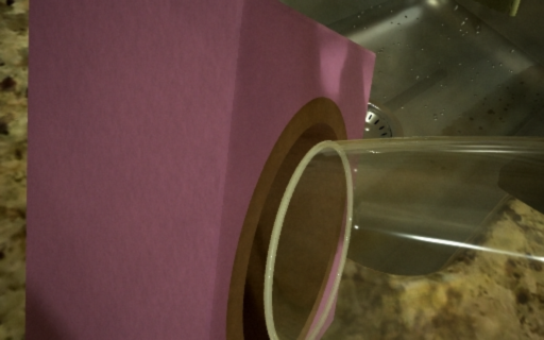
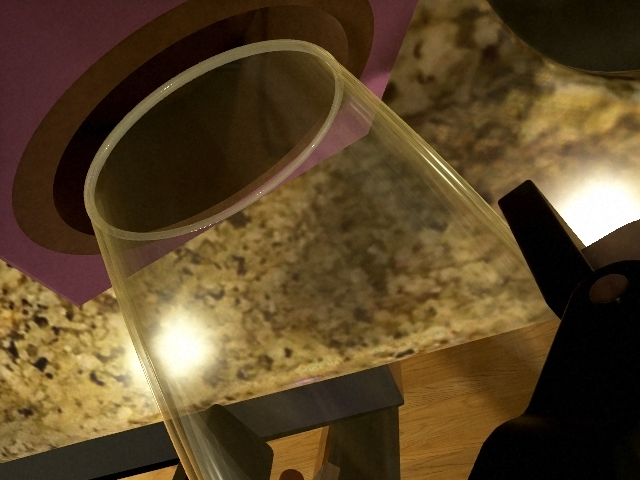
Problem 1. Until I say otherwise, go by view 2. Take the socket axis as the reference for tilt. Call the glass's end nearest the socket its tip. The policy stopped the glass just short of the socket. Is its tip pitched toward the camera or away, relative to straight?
Its tip is pitched away from the camera.

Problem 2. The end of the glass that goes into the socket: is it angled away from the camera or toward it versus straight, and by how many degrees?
Away from the camera, 3.7°

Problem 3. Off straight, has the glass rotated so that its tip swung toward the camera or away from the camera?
Away from the camera

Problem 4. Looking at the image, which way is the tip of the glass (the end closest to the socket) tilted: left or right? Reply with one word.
right

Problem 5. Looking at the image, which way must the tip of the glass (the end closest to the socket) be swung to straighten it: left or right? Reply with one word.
left

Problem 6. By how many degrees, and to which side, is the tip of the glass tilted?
1.6° to the right
